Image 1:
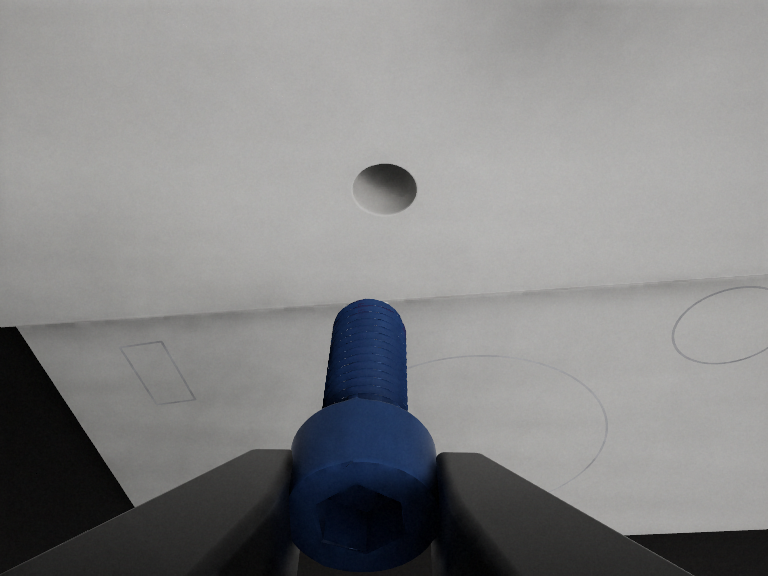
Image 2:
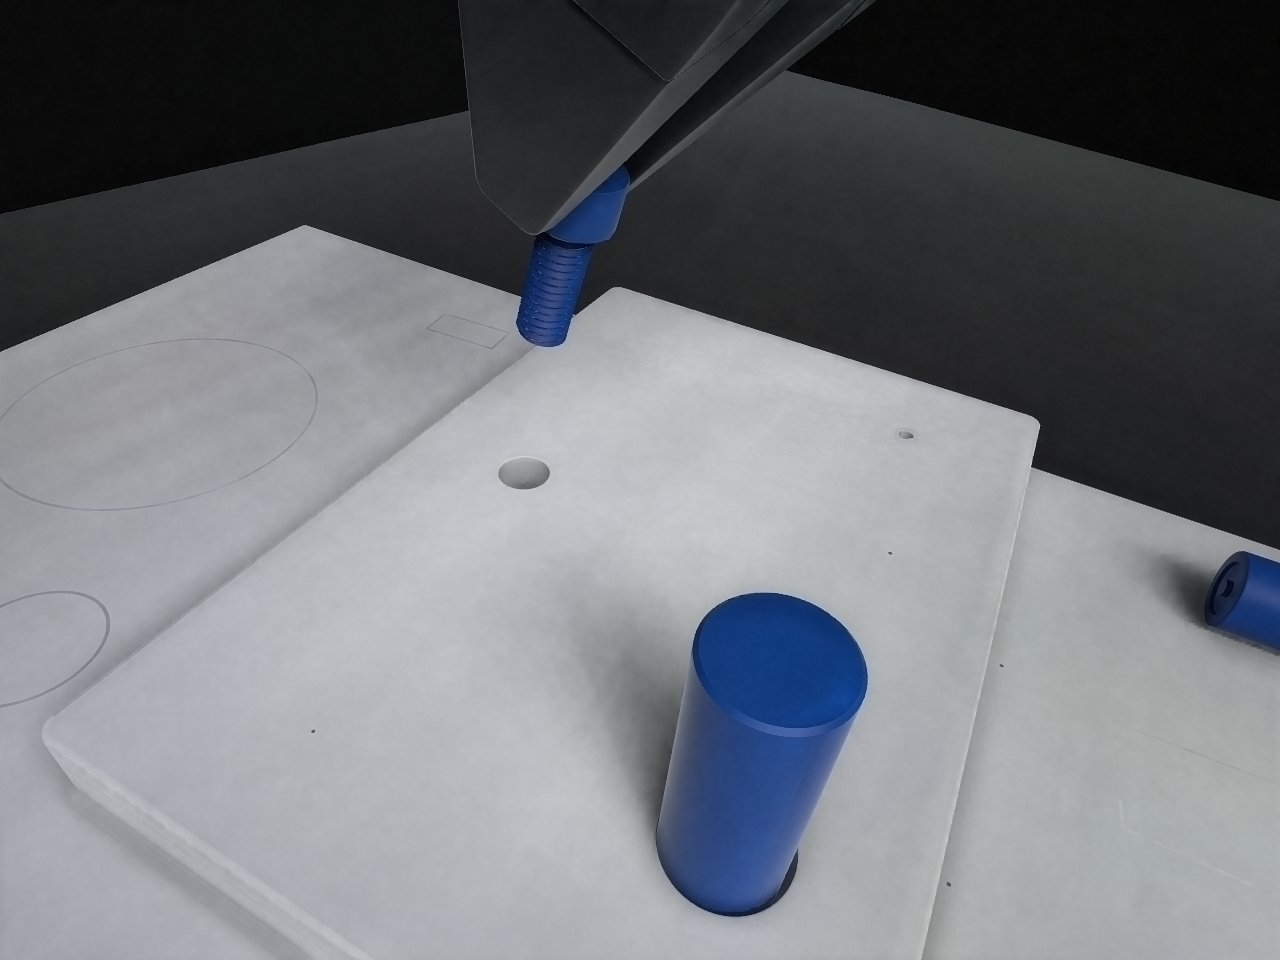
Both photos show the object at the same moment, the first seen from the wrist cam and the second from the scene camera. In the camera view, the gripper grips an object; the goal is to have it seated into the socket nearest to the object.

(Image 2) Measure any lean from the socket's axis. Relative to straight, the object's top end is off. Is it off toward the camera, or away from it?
toward
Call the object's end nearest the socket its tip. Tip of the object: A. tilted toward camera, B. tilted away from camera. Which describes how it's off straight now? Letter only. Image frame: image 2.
B
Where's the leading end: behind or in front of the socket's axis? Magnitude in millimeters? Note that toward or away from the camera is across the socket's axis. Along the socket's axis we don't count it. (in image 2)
0.6 mm in front
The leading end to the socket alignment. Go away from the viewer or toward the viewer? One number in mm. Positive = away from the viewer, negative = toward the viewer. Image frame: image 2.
0.6
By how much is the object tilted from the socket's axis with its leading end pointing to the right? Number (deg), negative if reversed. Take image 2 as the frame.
-10.9
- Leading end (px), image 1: (369, 329)
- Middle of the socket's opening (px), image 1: (384, 190)
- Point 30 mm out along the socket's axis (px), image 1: (383, 350)
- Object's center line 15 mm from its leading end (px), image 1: (366, 416)
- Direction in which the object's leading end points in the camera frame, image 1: [0.00, -0.50, 0.86]
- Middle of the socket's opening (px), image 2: (524, 472)
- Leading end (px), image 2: (541, 330)
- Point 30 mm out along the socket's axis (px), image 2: (520, 324)
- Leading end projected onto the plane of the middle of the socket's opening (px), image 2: (541, 474)
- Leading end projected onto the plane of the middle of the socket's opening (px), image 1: (373, 174)
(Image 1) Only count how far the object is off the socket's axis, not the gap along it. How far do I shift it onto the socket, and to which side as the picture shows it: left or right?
1.6 mm to the right
